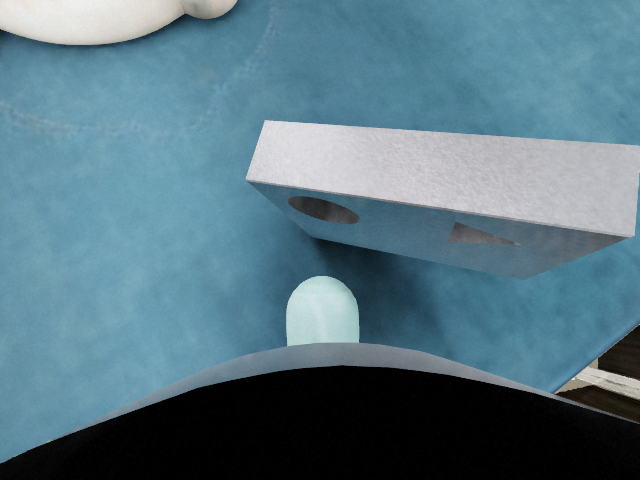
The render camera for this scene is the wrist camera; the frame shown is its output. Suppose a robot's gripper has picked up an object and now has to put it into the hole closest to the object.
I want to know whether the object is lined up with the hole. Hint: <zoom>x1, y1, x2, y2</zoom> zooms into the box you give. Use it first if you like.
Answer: <zoom>230, 160, 420, 350</zoom>
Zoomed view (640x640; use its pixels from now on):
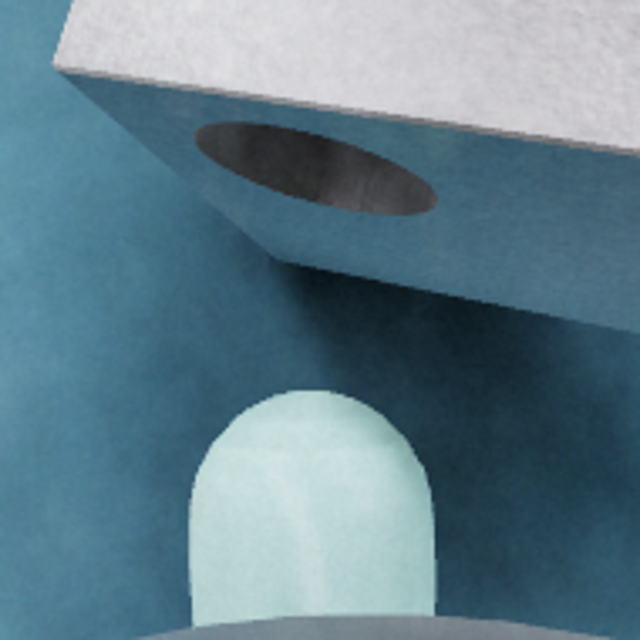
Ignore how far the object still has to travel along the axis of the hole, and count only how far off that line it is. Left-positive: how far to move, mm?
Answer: 6.8 mm
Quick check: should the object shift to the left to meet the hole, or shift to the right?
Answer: It should shift to the left.
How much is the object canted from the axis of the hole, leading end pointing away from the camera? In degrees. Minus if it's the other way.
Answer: -5.7
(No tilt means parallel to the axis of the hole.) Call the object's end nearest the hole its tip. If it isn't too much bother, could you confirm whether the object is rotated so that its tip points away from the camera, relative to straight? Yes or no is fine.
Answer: No
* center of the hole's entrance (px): (315, 172)
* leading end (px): (308, 390)
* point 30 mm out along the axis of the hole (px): (256, 385)
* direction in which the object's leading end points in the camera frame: [-0.02, -1.00, 0.08]
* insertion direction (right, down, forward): [0.26, -0.95, 0.18]
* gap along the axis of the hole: 28.7 mm
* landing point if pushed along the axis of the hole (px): (361, 189)
